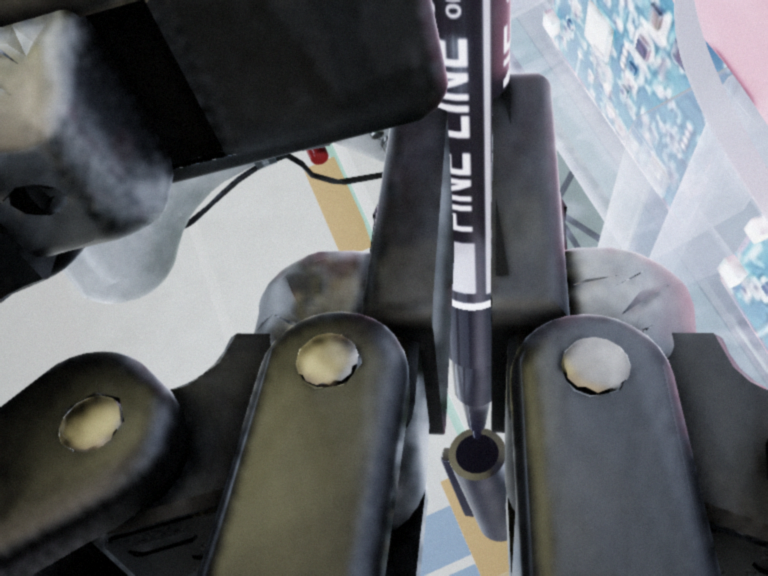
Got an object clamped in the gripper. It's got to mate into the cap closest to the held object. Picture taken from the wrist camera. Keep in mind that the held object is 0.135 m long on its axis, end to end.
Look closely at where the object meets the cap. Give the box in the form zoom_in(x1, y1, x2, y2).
zoom_in(370, 350, 560, 540)
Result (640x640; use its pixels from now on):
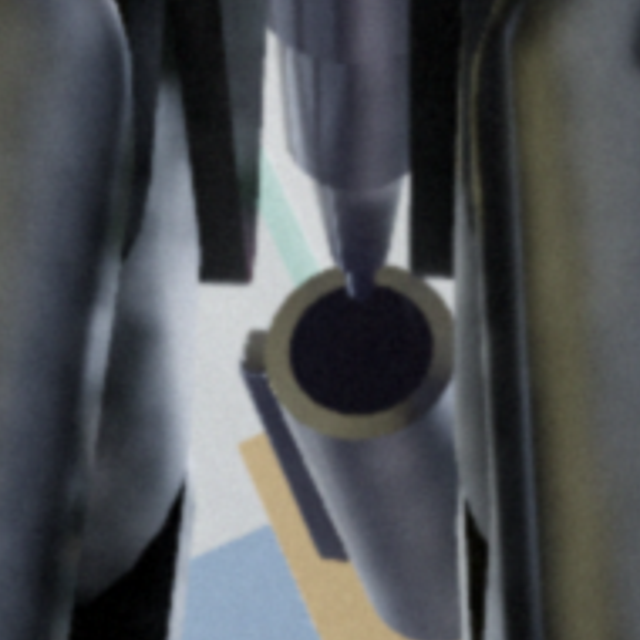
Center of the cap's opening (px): (360, 348)
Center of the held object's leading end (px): (360, 297)
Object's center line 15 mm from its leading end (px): (356, 132)
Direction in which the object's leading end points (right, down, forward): [0.11, 0.71, 0.70]
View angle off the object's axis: 34 degrees
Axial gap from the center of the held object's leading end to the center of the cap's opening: 2.8 mm
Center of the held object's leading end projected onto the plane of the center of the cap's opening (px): (368, 321)

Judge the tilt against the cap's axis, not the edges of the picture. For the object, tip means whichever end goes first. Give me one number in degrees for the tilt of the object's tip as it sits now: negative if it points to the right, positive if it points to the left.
+9°

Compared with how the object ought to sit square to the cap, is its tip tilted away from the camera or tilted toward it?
Toward it

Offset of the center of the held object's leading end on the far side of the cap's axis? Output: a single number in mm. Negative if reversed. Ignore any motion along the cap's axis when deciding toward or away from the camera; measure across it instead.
1.4

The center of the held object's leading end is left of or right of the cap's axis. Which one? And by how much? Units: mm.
0.9 mm right

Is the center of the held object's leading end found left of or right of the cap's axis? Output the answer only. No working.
Right
